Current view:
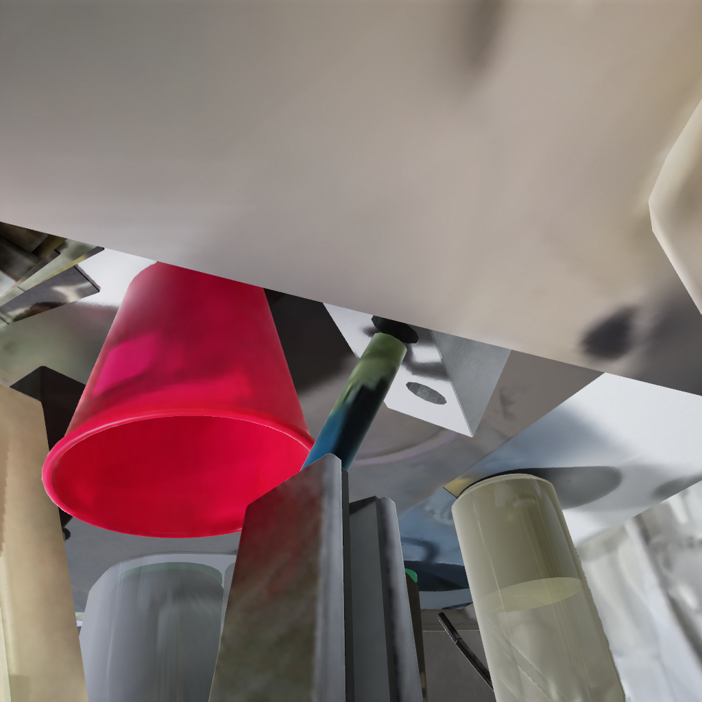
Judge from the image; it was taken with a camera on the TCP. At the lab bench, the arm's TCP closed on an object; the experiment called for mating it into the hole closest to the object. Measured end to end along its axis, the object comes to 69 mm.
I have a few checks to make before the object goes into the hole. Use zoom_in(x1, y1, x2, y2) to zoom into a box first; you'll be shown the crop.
zoom_in(240, 280, 470, 510)
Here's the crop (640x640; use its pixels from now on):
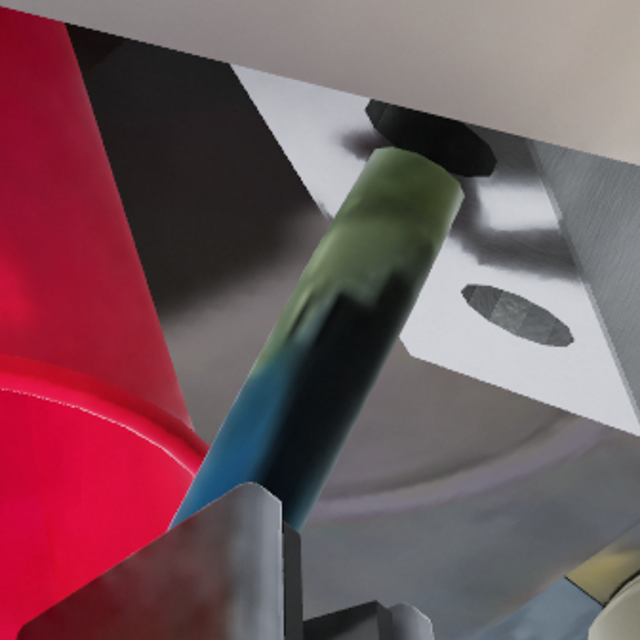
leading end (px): [416, 176]
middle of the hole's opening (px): [431, 137]
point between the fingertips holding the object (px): [223, 631]
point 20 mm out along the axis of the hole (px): [332, 328]
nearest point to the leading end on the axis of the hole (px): [423, 151]
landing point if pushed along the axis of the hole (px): [423, 163]
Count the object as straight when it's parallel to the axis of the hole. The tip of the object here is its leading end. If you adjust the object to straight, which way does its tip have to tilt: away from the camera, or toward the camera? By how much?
Toward the camera, 4 degrees
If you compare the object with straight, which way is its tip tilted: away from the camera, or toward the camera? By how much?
Away from the camera, 4 degrees
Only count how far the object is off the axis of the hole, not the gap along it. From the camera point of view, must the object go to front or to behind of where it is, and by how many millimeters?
To front, 6.3 mm
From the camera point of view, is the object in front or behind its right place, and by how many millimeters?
Behind, 6.3 mm
